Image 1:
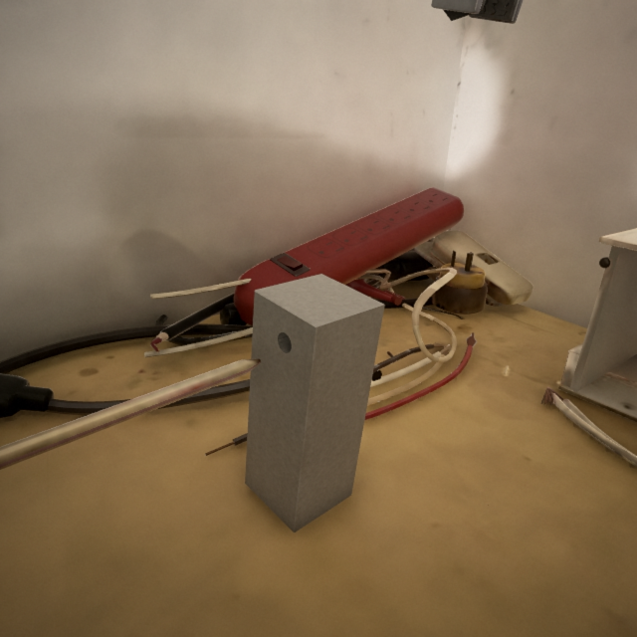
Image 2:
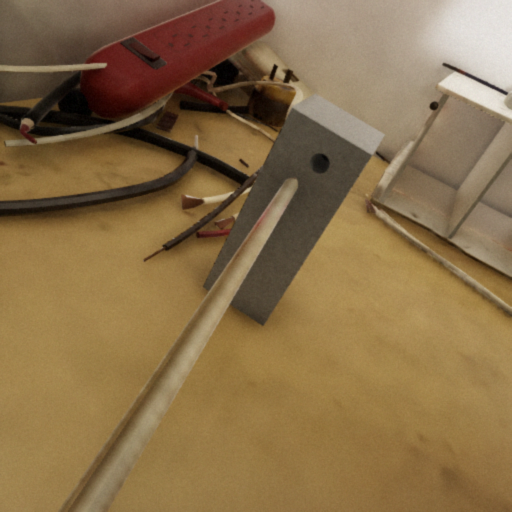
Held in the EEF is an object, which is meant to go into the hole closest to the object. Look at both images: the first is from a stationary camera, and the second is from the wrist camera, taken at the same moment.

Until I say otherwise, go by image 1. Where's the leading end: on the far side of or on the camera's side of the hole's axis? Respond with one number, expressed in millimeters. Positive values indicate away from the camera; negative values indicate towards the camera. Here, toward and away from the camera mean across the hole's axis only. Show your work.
Image 1: leading end at (259, 361), hole at (284, 342)
Image 2: leading end at (294, 179), hole at (319, 163)
Let g be the gap along the axis, d the offset away from image 1's camera, and s the offset downward in image 1
s ≈ 3.5 mm
In image 1 it looks 11.6 mm out along the axis: 0.82 g + 0.58 d - 0.01 s = 11.6
In image 2 it looks -3.1 mm across the axis (right is positive): -0.65 d + 0.76 s = -3.1
Solving: g = 7.9 mm, d = 8.9 mm
So: +8.9
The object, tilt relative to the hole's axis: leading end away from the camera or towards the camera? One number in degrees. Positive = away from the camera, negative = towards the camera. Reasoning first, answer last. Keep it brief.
Leading end at (259, 361)
50 mm back along its center line: (143, 405)
If it were straight, that would be at (137, 404)
The difference has a component of 5.3 px towards the camera
At about 1.06 px/mm, that's 5.3 / 1.06 = 5.0 mm
Its rear end leans asin(5.0 / 50) = 6° that way, so its leading end points away from the camera
So: +6
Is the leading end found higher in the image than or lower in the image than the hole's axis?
lower
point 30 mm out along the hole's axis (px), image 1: (218, 365)
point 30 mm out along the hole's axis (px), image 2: (299, 185)
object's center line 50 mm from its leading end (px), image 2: (265, 225)
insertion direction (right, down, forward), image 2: [0.35, -0.42, 0.83]
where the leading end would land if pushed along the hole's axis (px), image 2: (300, 173)
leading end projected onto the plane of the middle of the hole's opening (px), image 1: (275, 355)
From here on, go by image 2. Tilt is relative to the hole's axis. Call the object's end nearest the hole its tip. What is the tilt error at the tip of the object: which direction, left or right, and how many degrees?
Left, 6°
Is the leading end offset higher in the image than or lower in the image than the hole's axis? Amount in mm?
lower, 5.2 mm
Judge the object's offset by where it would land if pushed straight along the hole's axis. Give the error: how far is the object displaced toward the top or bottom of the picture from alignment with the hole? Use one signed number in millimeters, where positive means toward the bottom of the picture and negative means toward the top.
+5.2 mm
